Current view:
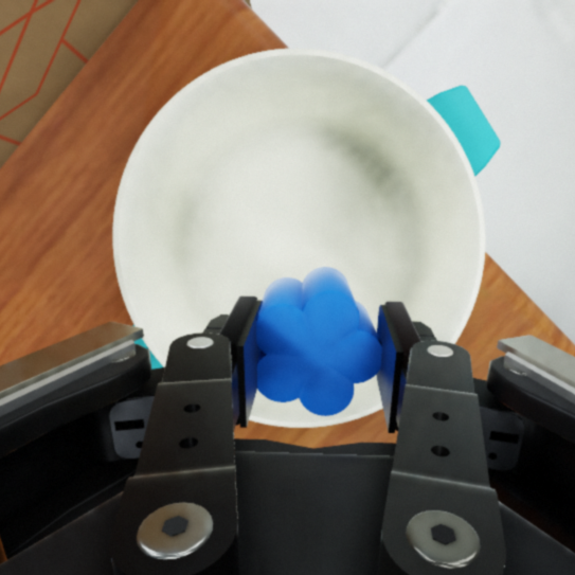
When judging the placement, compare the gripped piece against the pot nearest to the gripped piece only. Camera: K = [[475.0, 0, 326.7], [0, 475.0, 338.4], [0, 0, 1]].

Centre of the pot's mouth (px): (303, 251)
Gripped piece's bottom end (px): (313, 319)
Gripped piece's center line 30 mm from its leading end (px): (315, 349)
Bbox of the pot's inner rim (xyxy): [120, 56, 478, 421]
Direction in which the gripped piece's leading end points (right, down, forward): [-0.04, -0.33, 0.94]
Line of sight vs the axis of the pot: 0.4 degrees
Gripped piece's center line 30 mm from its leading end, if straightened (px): (316, 334)
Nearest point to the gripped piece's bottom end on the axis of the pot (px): (303, 251)

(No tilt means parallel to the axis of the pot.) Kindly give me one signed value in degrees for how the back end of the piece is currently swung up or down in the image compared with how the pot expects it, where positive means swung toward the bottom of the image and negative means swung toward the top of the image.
+9.0°

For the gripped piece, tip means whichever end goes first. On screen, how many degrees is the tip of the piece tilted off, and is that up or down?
9.0°, up

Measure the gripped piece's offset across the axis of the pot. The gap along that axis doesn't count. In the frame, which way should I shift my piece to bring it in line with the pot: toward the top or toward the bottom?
top
